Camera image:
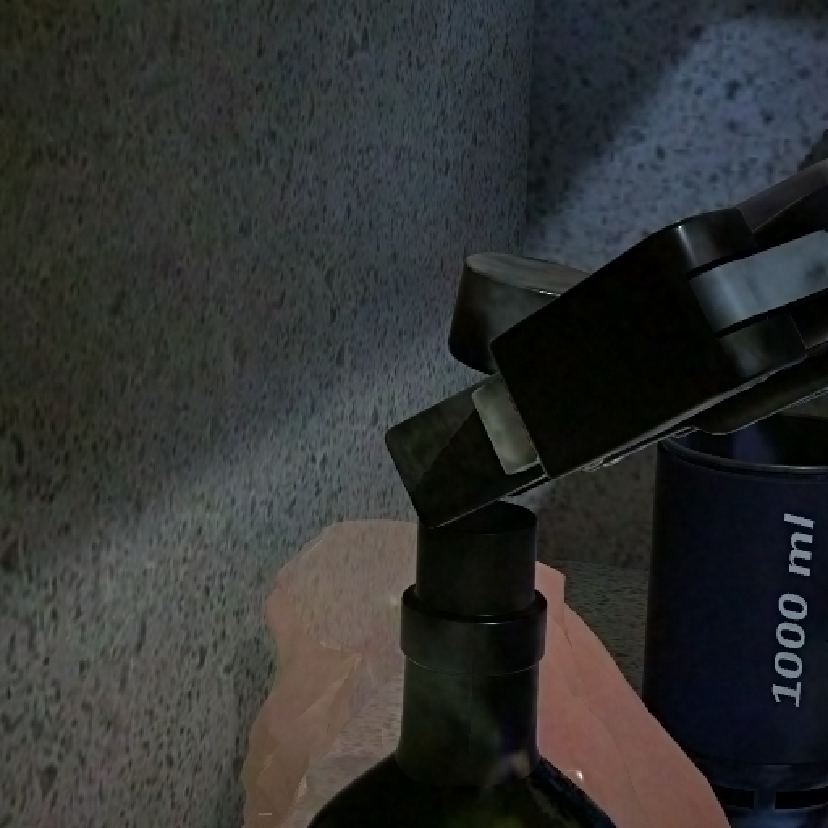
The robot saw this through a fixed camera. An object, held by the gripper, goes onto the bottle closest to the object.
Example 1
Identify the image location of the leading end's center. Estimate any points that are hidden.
[519, 364]
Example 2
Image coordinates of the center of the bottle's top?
[478, 514]
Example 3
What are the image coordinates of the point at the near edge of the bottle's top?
[476, 532]
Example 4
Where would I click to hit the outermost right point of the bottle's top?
[538, 517]
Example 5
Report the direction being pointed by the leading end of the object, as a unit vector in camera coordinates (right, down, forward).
[-0.19, 0.94, 0.28]
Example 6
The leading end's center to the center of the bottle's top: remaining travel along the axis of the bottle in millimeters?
32.3 mm
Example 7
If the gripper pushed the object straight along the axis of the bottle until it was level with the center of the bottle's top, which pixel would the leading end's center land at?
[512, 519]
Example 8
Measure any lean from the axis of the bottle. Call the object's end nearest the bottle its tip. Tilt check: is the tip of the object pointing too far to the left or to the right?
left
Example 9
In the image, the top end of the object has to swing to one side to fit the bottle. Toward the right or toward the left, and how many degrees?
Toward the left, 9.4°
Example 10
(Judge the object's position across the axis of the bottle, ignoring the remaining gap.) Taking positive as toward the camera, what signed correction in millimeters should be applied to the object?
-2.3 mm
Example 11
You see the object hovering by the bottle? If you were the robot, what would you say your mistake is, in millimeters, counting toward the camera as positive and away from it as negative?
+2.3 mm
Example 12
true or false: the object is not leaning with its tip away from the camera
false
